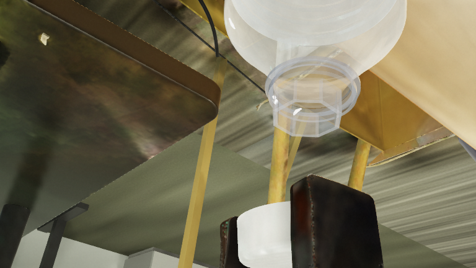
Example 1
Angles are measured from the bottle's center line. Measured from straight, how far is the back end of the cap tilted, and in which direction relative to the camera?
5°, away from the camera
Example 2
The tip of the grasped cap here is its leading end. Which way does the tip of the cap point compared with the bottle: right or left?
Left
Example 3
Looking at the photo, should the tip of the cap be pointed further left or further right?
It should be pointed further right.
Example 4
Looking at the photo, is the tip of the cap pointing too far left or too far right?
It's pointing too far left.
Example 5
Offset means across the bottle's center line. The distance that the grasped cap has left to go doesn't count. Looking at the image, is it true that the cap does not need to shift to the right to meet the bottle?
No
